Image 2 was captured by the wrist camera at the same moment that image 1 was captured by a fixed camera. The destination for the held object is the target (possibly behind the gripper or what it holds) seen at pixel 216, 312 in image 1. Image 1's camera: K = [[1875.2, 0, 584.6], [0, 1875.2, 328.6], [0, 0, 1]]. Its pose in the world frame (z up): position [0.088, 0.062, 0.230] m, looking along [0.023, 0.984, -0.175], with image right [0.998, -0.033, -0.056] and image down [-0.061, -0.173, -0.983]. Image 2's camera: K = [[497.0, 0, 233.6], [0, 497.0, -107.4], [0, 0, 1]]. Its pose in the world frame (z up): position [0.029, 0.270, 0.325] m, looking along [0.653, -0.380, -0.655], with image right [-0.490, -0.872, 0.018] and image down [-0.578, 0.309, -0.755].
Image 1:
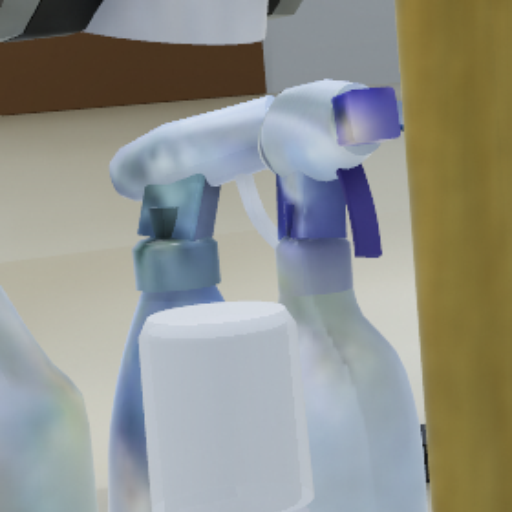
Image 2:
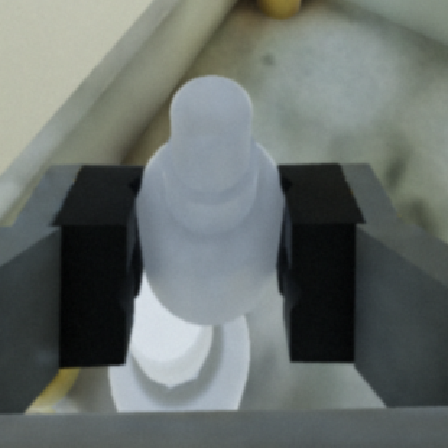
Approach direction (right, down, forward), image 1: [0.06, 0.98, 0.17]
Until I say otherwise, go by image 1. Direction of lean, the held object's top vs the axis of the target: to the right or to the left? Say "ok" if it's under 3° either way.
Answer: Right
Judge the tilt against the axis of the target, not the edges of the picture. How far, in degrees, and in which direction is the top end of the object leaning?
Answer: 8.3° to the right
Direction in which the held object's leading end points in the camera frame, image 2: [-0.03, 0.87, 0.50]
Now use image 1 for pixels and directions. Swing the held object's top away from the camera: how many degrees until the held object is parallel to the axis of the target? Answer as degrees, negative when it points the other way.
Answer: 7.6
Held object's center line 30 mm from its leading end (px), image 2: (211, 123)
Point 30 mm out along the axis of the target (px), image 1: (191, 41)
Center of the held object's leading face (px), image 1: (159, 27)
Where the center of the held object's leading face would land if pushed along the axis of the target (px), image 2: (212, 287)
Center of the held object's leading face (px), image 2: (210, 241)
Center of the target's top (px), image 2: (166, 308)
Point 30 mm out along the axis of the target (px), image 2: (152, 269)
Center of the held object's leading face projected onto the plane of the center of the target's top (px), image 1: (187, 328)
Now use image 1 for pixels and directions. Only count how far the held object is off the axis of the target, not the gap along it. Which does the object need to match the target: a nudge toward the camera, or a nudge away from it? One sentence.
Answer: It needs a nudge away from the camera.
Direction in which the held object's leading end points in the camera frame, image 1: [-0.11, 0.96, 0.27]
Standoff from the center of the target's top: 31.8 mm
